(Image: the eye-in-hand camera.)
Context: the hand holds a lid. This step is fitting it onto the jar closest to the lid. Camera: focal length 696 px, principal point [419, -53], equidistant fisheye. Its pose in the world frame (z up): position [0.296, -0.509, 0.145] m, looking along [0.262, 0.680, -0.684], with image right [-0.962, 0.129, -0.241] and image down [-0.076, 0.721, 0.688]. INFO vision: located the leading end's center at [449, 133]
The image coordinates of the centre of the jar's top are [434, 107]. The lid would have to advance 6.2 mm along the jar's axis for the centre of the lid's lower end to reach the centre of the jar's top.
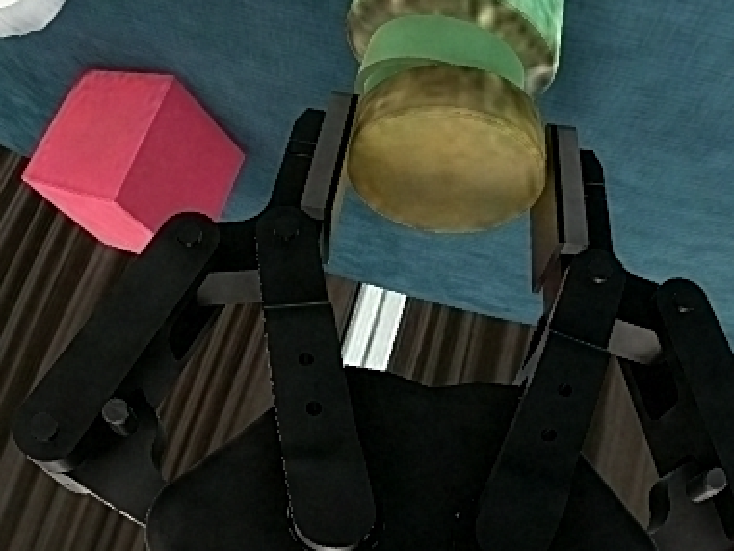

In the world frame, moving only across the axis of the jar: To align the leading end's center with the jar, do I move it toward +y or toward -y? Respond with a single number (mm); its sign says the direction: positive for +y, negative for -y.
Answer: -1
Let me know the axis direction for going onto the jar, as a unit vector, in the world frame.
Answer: [0.00, 0.00, -1.00]
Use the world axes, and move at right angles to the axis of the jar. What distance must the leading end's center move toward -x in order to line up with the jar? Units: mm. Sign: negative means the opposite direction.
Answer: -5
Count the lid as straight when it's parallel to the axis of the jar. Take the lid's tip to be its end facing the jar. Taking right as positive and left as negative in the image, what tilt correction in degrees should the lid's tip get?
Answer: 6.6°
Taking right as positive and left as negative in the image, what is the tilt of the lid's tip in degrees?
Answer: -6.6°
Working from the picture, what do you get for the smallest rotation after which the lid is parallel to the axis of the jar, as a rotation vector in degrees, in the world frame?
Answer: [-11, 10, 0]
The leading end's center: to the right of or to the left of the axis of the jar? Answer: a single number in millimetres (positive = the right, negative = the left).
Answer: 5
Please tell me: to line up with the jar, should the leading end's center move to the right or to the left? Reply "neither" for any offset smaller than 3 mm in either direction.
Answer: left
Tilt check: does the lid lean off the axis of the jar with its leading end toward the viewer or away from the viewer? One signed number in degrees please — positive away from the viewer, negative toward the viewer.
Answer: 13.0
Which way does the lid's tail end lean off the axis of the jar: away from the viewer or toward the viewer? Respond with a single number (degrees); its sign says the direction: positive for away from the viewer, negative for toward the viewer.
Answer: -13.0
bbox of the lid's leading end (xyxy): [355, 63, 544, 190]
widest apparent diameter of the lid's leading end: 190 px
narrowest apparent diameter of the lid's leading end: 126 px
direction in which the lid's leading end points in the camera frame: [0.10, -0.54, 0.83]
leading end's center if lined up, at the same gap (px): [428, 128]
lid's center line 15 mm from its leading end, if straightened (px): [435, 185]
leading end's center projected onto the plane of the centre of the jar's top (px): [454, 112]
